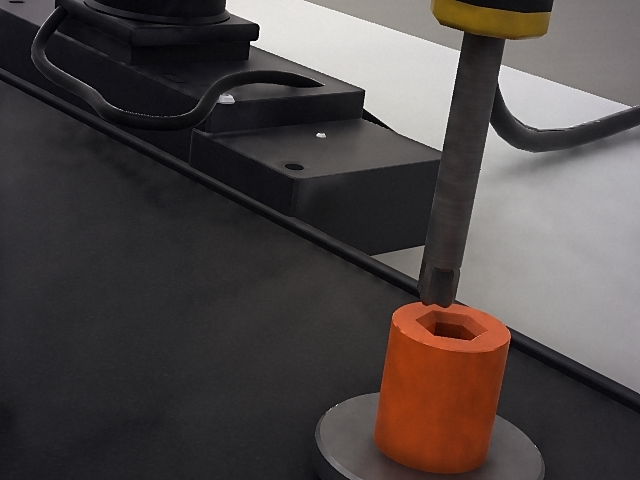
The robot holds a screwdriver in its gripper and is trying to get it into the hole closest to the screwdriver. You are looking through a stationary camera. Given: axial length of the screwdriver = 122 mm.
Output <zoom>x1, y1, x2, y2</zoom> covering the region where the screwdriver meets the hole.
<zoom>310, 150, 520, 360</zoom>
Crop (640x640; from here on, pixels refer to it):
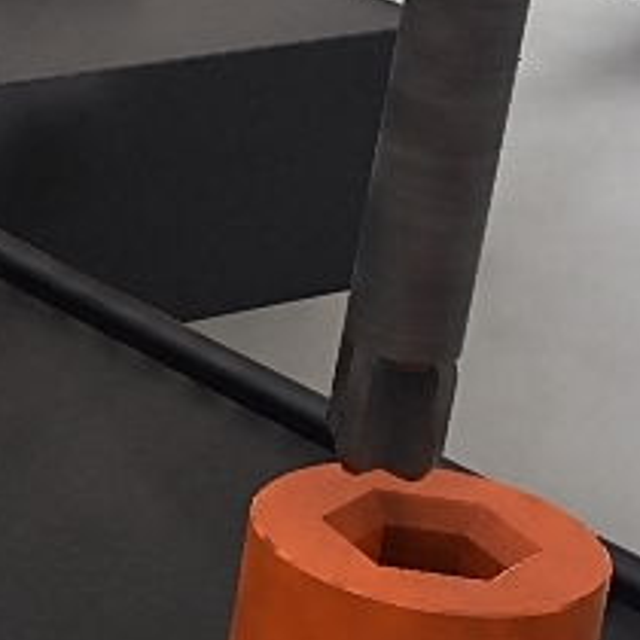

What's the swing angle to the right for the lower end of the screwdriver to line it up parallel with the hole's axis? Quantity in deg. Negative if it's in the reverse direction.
+1

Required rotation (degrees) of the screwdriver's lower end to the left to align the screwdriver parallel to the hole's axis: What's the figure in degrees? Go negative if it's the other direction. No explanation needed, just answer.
-1

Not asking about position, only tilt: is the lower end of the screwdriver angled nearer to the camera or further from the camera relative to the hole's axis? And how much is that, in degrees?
Nearer, 1°

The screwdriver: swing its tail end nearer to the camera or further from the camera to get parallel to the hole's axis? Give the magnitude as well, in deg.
Nearer, 1°

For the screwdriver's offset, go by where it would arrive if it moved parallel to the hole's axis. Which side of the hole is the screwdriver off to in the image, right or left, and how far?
Left, 4.8 mm

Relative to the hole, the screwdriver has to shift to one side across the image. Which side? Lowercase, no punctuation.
right

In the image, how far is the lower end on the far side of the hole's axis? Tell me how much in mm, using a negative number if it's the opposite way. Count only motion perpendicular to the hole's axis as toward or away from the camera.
-4.2

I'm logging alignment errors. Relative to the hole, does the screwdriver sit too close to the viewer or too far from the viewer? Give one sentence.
It sits too close to the viewer.

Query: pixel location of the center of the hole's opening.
(431, 534)

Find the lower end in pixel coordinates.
(378, 464)

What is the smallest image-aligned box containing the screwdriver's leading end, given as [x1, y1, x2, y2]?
[324, 440, 434, 490]

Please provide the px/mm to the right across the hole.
13.1

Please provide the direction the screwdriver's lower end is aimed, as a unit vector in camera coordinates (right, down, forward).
[-0.15, 0.93, 0.33]

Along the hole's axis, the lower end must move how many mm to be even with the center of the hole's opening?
6.5 mm

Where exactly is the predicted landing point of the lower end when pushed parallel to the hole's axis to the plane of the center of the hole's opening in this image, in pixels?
(365, 543)

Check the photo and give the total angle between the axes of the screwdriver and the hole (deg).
1°
